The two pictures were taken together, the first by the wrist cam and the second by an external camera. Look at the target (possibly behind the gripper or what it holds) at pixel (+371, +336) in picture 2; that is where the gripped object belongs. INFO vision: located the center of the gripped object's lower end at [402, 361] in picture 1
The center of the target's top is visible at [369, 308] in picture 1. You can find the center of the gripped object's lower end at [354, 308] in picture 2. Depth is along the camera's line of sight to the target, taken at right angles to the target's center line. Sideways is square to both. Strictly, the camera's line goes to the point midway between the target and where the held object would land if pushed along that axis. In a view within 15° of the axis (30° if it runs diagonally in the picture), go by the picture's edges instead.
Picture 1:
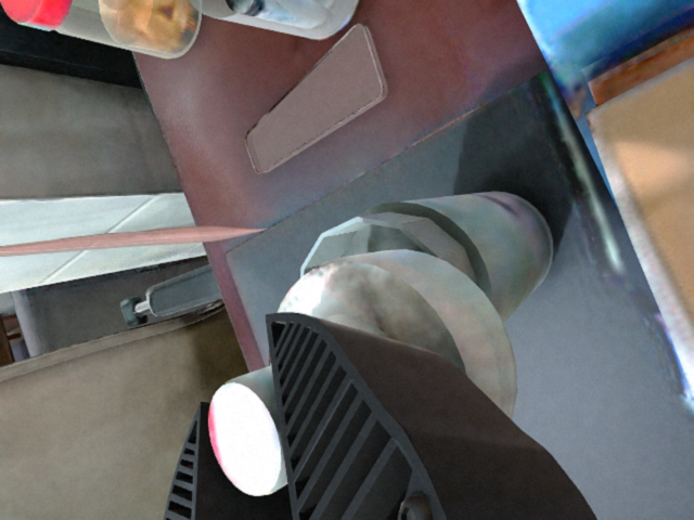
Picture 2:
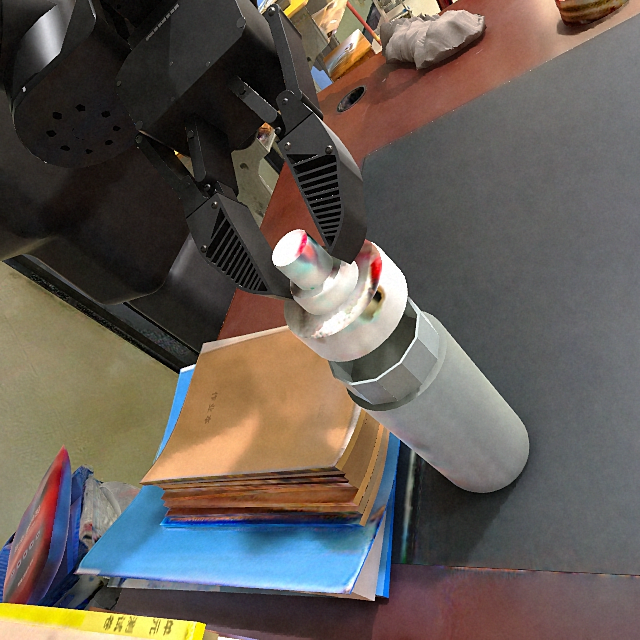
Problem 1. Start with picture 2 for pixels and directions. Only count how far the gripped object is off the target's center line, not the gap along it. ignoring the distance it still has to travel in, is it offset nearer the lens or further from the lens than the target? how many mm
further from the lens, 18 mm
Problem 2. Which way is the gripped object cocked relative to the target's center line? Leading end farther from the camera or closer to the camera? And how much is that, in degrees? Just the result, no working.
Farther, 7 degrees
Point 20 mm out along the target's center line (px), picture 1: [330, 327]
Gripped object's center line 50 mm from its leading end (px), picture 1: [263, 428]
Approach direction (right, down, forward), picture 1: [0.54, -0.16, 0.82]
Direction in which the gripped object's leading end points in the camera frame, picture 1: [0.62, -0.07, 0.78]
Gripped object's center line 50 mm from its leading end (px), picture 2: [296, 254]
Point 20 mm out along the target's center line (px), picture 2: [348, 314]
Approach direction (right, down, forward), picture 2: [0.60, 0.56, 0.57]
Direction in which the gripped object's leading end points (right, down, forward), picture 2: [0.58, 0.48, 0.66]
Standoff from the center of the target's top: 7 mm
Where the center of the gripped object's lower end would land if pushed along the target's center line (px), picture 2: [361, 315]
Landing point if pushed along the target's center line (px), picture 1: [413, 353]
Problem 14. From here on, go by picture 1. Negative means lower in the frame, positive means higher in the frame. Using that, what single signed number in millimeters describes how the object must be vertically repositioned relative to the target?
+18 mm
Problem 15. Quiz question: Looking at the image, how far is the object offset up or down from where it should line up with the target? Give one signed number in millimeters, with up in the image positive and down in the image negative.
-18 mm
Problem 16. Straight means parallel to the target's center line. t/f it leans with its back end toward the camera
false
